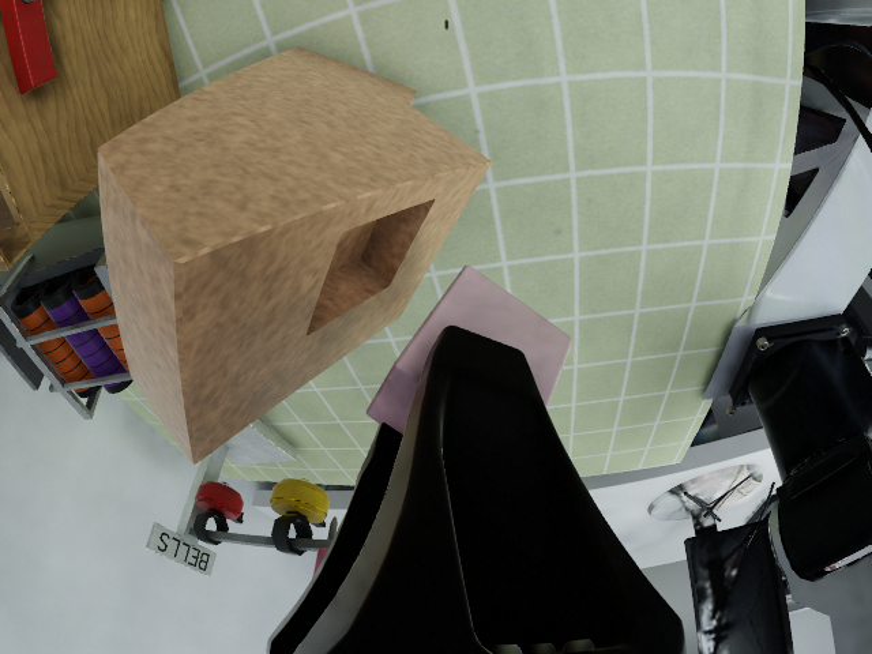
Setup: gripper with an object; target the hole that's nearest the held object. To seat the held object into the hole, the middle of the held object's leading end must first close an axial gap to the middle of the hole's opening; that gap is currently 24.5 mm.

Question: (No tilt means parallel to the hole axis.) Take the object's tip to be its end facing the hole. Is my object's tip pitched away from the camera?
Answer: No.
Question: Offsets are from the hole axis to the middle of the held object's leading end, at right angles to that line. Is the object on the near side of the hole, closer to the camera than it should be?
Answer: Yes
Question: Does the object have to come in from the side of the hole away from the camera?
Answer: No
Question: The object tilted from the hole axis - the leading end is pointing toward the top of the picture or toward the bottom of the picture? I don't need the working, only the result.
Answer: down
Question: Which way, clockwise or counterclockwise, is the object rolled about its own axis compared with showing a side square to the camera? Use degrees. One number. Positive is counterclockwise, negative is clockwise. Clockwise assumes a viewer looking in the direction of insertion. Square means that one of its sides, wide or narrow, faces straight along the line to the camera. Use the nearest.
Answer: -32
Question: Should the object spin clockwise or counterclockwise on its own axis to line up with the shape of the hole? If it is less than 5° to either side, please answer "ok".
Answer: clockwise
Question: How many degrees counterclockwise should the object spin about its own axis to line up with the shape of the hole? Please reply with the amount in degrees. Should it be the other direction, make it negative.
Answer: -13
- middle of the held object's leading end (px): [413, 341]
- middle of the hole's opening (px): [370, 265]
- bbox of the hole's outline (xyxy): [305, 198, 436, 336]
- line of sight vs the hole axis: 69°
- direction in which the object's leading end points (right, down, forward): [-0.82, -0.57, 0.00]
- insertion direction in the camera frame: [-0.74, -0.66, 0.14]
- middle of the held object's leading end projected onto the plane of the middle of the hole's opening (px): [347, 280]
